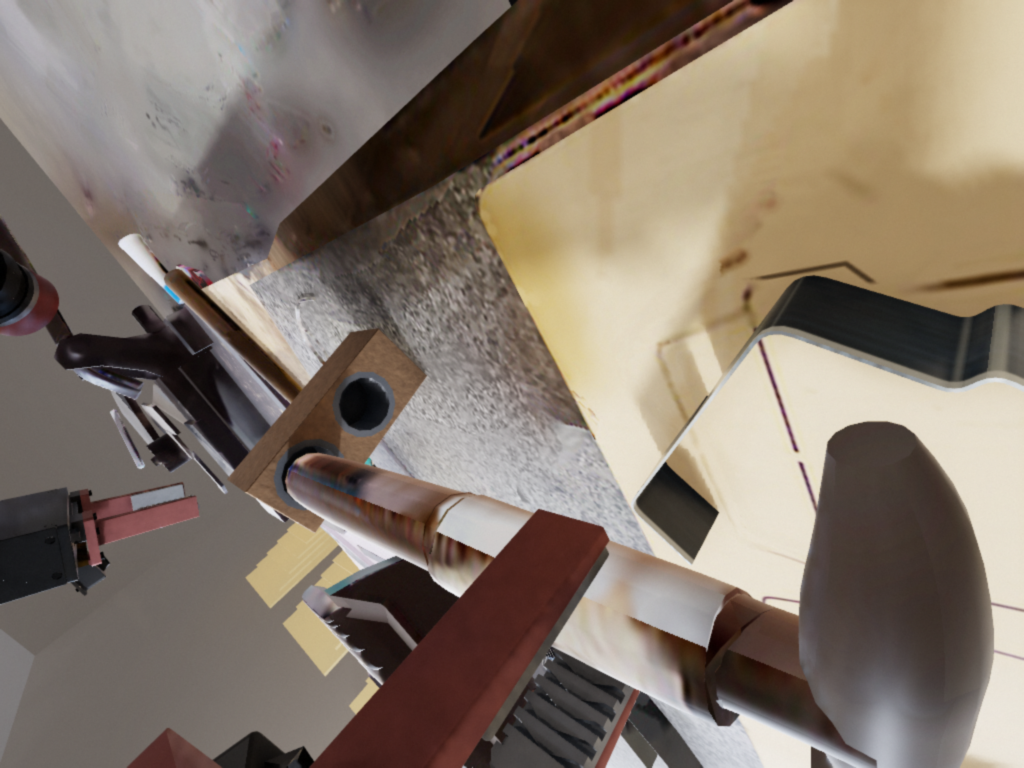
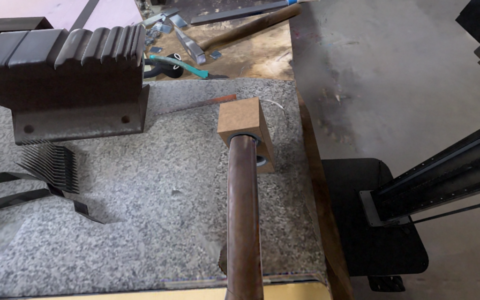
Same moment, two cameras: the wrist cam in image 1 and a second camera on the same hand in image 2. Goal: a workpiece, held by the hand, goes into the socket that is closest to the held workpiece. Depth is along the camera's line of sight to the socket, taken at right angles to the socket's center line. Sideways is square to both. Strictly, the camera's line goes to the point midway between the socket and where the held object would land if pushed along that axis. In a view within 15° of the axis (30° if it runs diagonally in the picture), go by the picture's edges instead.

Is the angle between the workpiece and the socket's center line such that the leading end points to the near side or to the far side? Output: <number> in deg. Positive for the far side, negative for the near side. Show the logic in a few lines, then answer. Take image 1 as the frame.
Leading end at (311, 477)
50 mm back along its center line: (353, 495)
If it were straight, that would be at (353, 496)
The difference has a component of 0.7 px to the near side
At about 2.1 px/mm, that's 0.7 / 2.1 = 0.3 mm
Its rear end leans asin(0.3 / 50) = 0° that way
Answer: 0
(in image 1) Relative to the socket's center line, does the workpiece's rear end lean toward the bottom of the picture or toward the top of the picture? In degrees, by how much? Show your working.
Leading end at (311, 477)
50 mm back along its center line: (353, 495)
If it were straight, that would be at (353, 496)
The difference has a component of 0.9 px toward the top of the picture
At about 2.46 px/mm, that's 0.9 / 2.46 = 0.4 mm
Its rear end leans asin(0.4 / 50) = 0° that way
Answer: 0°
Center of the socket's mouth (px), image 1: (312, 474)
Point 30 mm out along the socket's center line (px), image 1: (335, 484)
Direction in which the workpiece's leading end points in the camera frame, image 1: [-0.67, -0.01, 0.74]
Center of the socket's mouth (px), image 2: (244, 141)
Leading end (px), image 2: (243, 141)
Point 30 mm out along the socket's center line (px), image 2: (243, 168)
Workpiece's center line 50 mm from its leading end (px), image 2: (242, 188)
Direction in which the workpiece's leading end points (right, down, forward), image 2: [0.02, -0.87, 0.50]
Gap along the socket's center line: 0.8 mm
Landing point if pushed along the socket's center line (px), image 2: (243, 141)
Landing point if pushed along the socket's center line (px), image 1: (310, 477)
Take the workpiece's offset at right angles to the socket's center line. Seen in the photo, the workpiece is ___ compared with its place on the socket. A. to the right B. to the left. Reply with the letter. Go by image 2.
B
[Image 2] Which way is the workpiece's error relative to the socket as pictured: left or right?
Left
